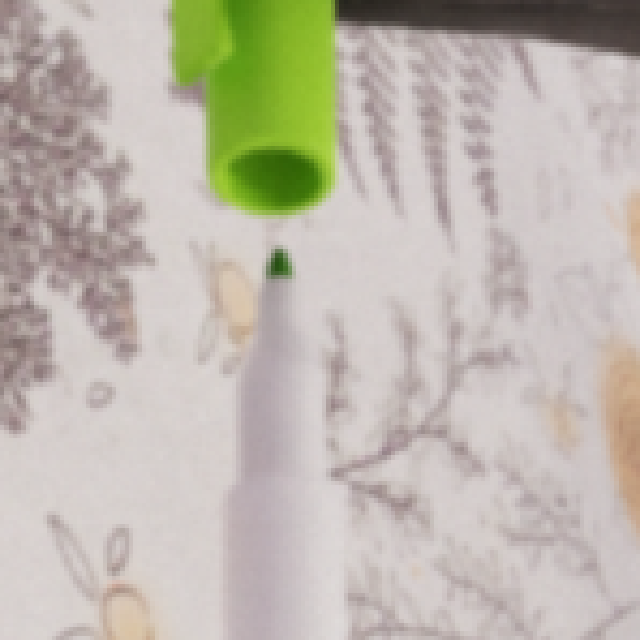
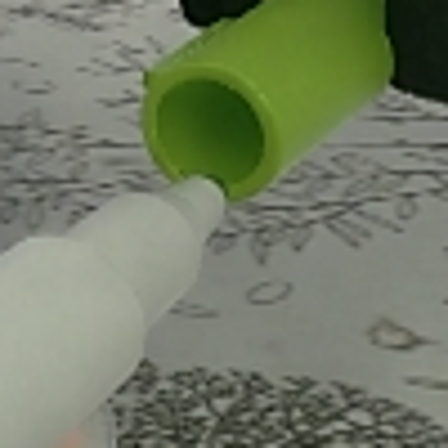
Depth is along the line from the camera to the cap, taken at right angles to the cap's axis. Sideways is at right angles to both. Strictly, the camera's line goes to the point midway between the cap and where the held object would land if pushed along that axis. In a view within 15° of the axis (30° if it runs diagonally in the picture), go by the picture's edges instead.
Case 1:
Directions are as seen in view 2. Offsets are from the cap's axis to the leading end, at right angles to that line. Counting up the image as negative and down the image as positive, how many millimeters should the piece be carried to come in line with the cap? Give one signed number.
-3 mm

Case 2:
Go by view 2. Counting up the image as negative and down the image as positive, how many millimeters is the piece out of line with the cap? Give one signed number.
+3 mm

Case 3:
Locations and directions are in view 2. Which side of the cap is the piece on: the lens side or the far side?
the lens side

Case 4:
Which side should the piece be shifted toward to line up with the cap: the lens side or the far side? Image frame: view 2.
the far side

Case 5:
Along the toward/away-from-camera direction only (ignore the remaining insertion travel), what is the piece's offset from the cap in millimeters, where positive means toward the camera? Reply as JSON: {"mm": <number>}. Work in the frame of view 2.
{"mm": 1}
